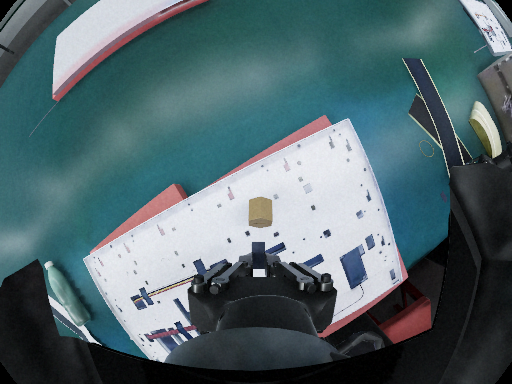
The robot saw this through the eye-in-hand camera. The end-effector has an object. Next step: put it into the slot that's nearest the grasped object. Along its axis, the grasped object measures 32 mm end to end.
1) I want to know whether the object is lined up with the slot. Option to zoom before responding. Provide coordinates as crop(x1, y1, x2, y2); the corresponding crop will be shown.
crop(210, 200, 310, 300)
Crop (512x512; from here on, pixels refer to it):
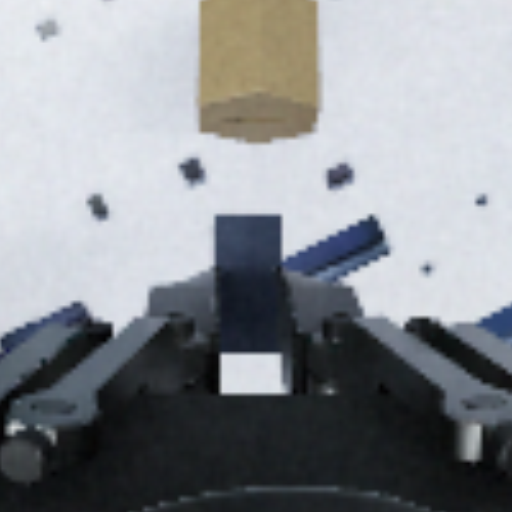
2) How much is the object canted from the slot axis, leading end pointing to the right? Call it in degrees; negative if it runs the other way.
0
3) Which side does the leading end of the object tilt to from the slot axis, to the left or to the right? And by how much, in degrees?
0°
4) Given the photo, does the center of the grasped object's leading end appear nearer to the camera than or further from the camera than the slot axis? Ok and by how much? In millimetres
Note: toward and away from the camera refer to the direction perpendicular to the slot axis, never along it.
Hard to tell from this view: probably between 11.0 mm nearer and 2.0 mm further. I'd look again from closer, or from another side.
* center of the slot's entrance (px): [257, 120]
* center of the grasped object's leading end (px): [247, 213]
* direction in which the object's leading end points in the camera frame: [0.01, -0.89, 0.45]
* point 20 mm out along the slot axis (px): [257, 200]
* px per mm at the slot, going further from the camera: 1.6
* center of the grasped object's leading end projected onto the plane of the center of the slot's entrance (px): [248, 110]
